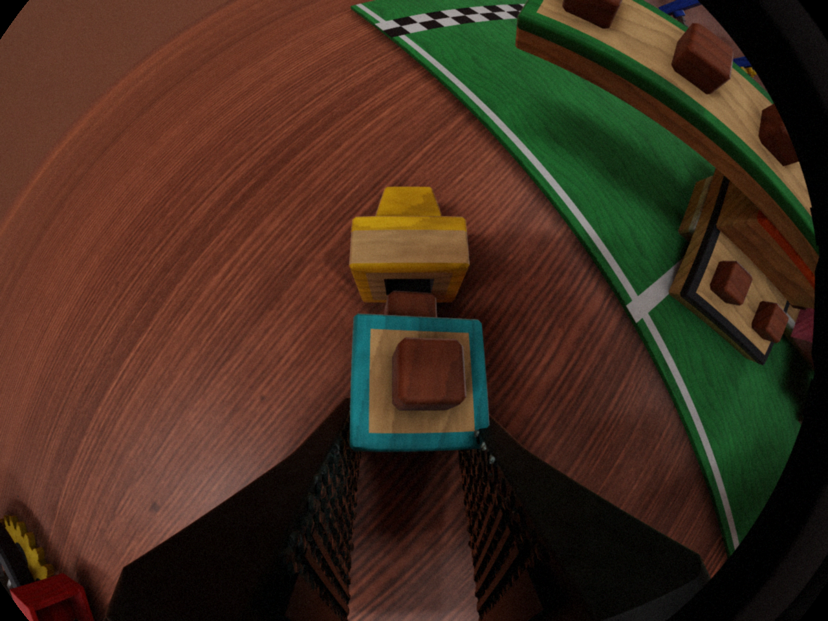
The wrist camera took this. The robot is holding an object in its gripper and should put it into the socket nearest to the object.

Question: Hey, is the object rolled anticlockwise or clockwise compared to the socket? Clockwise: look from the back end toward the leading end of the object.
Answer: clockwise
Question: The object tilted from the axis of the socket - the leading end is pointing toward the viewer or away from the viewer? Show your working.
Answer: If it were straight, the object would be seen about 72° from end-on
It's seen about 65° from end-on
Its back end leans 72 - 65 = 7° toward the viewer, so its leading end points away from the viewer
Answer: away
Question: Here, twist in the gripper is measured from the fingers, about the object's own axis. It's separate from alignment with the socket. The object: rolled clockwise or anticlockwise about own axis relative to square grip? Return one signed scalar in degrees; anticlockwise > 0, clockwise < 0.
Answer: -9
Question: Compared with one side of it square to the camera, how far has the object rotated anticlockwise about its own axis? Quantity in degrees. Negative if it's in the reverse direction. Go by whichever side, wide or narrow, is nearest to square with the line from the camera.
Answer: -10
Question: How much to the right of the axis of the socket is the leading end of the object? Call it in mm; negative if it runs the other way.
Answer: 0.0
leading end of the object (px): x=409, y=299
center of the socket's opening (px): x=408, y=287
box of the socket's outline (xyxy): [383, 278, 434, 295]
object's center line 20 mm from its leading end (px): x=410, y=366
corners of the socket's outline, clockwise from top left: x=383, y=279, x=434, y=278, x=430, y=295, x=386, y=295
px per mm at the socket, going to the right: 3.4
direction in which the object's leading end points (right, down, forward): [-0.02, -0.92, 0.39]
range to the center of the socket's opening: 10.1 cm
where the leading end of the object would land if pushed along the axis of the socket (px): x=409, y=286
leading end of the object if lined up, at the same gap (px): x=409, y=300
